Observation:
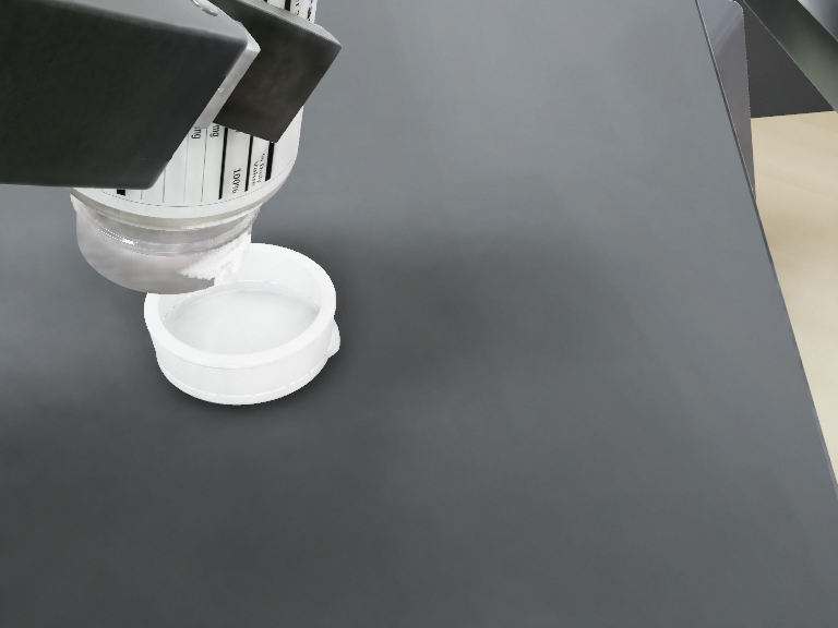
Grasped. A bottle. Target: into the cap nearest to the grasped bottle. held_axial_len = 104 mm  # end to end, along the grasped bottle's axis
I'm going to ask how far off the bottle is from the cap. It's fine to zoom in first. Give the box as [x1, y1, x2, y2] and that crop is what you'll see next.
[0, 60, 450, 510]
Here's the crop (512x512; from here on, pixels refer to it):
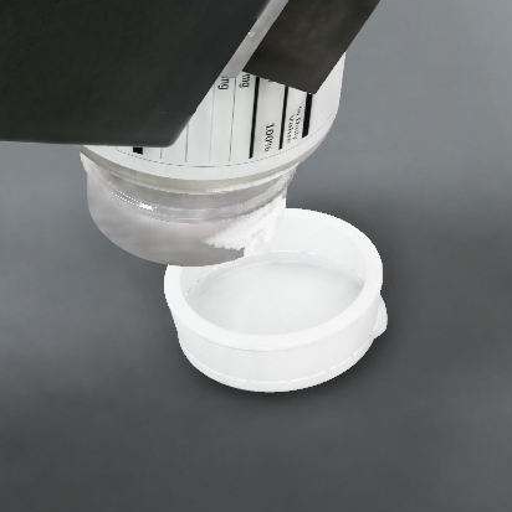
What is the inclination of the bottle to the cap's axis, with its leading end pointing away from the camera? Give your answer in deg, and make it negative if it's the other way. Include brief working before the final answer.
If it were straight, the bottle would be seen about 53° from end-on
It's seen about 47° from end-on
Its upper end leans 53 - 47 = 6° closer to the camera, so its leading end points farther from the camera
=> 6
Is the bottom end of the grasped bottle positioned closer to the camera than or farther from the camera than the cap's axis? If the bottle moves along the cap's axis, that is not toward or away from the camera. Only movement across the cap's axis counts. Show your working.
Leading end at (187, 198), cap at (273, 273)
Gap along the axis ≈ 20.4 mm
Pushed straight in, it lands at (198, 284)
Its miss has a component of 2.6 px closer to the camera
Scale that way ≈ 3.37 px/mm
Offset = 2.6 / 3.37 = 0.8 mm
=> closer
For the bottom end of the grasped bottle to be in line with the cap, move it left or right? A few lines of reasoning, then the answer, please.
Leading end at (187, 198), cap at (273, 273)
Gap along the axis ≈ 20.4 mm
Pushed straight in, it lands at (198, 284)
Its miss has a component of 75.9 px left
Scale that way ≈ 5.35 px/mm
Offset = 75.9 / 5.35 = 14.2 mm
=> right
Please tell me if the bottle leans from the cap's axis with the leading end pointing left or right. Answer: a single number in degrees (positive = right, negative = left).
-8
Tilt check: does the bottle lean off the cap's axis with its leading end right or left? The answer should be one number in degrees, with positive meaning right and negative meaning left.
-8
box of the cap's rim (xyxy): [179, 216, 367, 335]
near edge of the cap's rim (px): (282, 335)
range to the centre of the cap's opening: 33.8 cm
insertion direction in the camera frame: [0.00, 0.76, 0.65]
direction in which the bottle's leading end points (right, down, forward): [-0.15, 0.70, 0.70]
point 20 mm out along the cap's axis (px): (265, 189)
